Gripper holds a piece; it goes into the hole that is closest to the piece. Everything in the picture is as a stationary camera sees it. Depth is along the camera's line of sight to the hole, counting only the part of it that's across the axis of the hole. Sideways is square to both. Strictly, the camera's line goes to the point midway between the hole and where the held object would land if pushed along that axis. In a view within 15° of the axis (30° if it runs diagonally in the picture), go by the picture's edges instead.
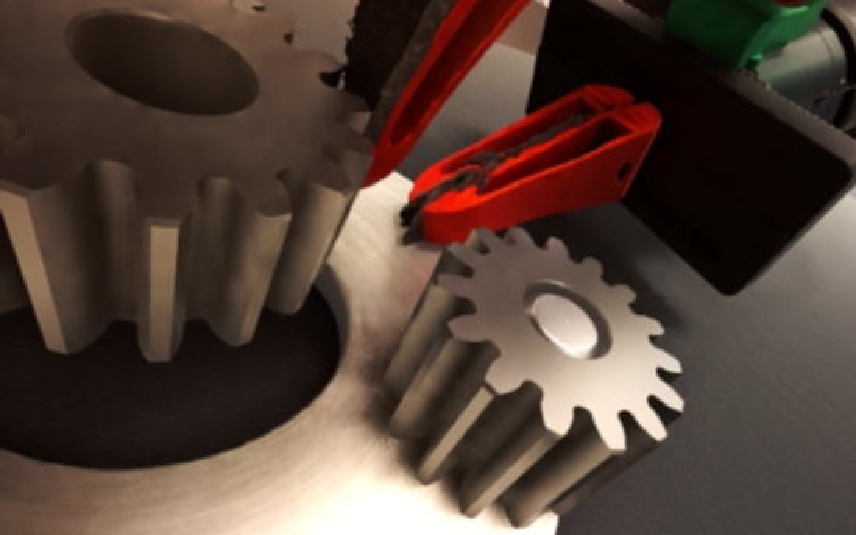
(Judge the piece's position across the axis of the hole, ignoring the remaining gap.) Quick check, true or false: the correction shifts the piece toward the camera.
True
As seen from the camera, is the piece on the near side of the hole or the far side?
far
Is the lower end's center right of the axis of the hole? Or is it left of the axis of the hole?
left
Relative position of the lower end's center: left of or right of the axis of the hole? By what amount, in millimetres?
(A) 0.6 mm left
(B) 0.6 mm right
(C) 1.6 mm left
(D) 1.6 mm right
C
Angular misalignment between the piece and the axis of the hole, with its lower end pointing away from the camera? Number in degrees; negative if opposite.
10
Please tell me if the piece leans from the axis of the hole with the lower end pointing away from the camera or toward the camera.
away
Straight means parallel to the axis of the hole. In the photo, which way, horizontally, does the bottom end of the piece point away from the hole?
Left
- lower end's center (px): (165, 223)
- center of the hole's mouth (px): (180, 305)
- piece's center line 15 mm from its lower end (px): (168, 141)
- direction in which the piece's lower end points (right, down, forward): [-0.52, 0.55, 0.65]
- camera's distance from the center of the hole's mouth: 8.4 cm
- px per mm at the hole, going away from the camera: 4.9
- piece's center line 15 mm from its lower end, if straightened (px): (162, 127)
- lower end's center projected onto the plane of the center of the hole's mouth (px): (167, 288)
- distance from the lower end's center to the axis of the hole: 4.1 mm
